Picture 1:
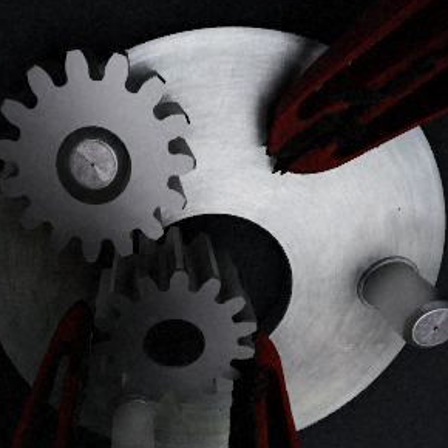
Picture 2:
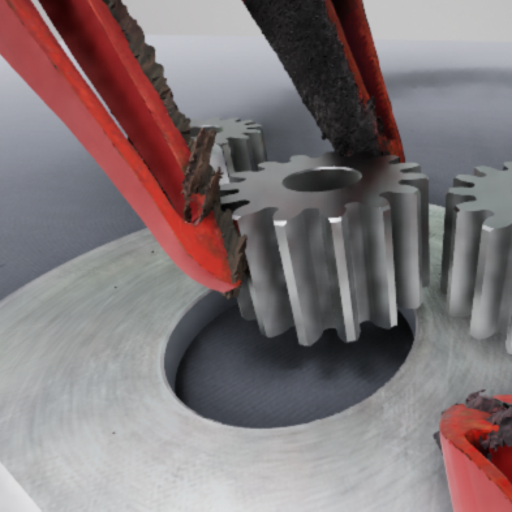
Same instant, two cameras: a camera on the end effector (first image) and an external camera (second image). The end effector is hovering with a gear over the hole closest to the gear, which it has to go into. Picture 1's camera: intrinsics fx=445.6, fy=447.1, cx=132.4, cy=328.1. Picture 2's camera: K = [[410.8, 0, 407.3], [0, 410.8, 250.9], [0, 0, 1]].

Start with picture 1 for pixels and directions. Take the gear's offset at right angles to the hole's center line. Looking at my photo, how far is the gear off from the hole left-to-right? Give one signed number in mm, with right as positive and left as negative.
-10.8 mm
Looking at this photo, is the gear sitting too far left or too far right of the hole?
It's sitting too far left.
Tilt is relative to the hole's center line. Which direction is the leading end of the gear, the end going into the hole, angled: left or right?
right
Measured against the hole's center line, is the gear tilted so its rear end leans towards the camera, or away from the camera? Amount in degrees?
Away, 3.1 deg
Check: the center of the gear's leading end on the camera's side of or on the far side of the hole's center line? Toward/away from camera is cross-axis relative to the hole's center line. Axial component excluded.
Camera's side
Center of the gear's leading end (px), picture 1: [169, 292]
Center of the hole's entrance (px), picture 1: [207, 296]
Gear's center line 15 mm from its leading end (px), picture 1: [171, 321]
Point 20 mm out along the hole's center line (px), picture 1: [217, 331]
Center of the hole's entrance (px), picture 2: [297, 321]
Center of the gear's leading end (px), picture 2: [337, 284]
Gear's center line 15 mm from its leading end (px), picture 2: [328, 225]
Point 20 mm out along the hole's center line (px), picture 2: [283, 239]
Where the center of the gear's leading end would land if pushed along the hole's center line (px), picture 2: [338, 294]
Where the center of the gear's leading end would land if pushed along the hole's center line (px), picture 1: [169, 288]
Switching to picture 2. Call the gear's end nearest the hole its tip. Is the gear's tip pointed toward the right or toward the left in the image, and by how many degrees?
Toward the right, 1.9°
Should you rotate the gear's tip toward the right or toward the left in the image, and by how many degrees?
Toward the left, 1.9°
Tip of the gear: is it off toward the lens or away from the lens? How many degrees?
Toward the lens, 3.2°
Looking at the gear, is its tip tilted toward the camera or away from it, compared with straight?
toward
